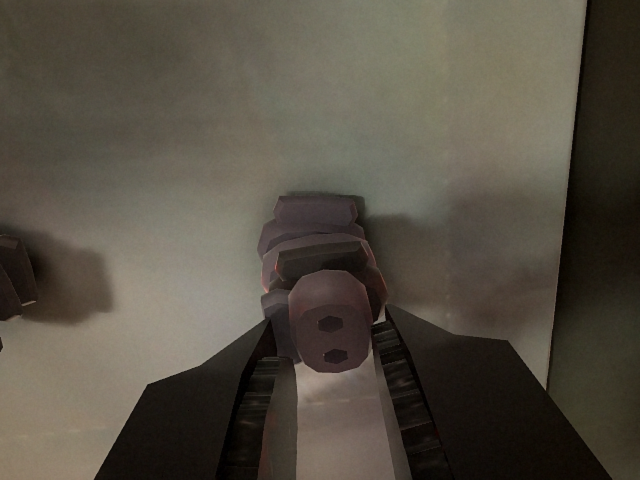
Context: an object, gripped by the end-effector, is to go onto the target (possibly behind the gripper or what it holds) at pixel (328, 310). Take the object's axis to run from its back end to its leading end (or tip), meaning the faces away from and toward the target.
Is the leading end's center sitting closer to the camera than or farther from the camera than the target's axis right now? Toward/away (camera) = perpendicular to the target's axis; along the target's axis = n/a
Closer
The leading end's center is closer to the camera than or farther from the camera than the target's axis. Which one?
Closer
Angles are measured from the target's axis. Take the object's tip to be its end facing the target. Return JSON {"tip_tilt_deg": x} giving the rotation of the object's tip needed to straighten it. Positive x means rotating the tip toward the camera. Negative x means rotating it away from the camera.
{"tip_tilt_deg": -13}
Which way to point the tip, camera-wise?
Away from the camera.
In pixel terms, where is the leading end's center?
(329, 306)
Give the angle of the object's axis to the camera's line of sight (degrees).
51 degrees
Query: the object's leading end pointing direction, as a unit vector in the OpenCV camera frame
[-0.07, -0.70, 0.71]
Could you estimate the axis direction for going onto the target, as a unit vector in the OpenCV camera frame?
[-0.06, -0.53, 0.85]
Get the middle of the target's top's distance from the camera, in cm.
10.8 cm
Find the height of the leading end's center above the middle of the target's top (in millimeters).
3 mm
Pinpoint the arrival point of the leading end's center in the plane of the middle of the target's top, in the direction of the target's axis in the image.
(328, 297)
